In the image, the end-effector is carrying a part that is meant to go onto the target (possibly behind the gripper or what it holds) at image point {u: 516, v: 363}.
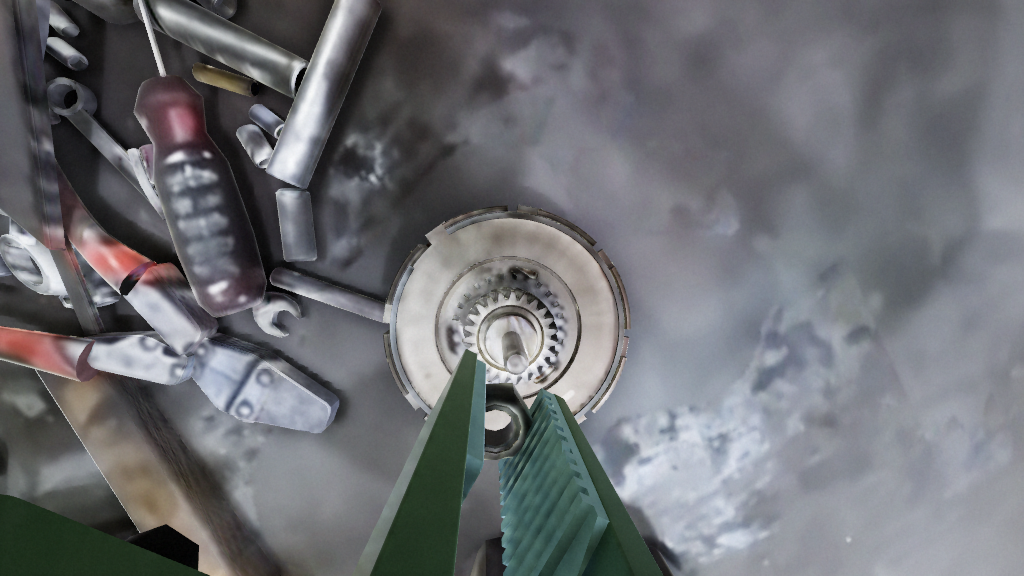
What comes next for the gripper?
Shift the part 8.4 mm right and 2.3 mm to the near side. Then slide it straight on.
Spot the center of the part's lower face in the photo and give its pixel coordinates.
(494, 413)
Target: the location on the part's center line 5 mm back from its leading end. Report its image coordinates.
(495, 422)
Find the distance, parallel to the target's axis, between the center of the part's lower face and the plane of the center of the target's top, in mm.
33.9 mm
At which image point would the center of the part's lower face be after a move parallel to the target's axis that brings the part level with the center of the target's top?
(494, 373)
